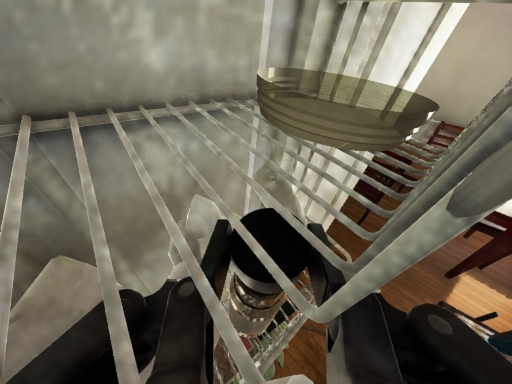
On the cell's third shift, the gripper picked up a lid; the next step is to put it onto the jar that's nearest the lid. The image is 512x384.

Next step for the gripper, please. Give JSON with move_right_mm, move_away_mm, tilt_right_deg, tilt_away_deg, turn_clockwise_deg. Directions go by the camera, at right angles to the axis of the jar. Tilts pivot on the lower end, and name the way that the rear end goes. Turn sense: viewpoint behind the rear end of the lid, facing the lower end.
{"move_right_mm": -1.1, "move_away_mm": 1.7, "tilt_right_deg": 5, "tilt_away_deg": 7, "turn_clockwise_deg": 0}

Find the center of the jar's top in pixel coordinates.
[262, 270]

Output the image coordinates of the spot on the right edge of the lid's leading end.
[305, 264]

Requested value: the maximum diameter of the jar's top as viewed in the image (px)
55 px

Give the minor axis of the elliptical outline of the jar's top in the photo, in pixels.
51 px

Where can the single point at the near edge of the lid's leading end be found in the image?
[258, 292]

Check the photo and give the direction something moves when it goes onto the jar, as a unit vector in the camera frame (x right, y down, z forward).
[-0.10, 0.75, 0.65]

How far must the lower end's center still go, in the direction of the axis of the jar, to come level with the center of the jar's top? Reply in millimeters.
26 mm

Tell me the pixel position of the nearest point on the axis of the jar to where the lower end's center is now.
[267, 251]

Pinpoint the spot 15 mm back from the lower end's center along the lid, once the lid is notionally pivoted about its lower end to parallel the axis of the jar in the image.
[272, 240]

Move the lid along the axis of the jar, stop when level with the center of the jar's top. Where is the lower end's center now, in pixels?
[263, 273]

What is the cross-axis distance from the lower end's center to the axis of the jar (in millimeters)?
2 mm
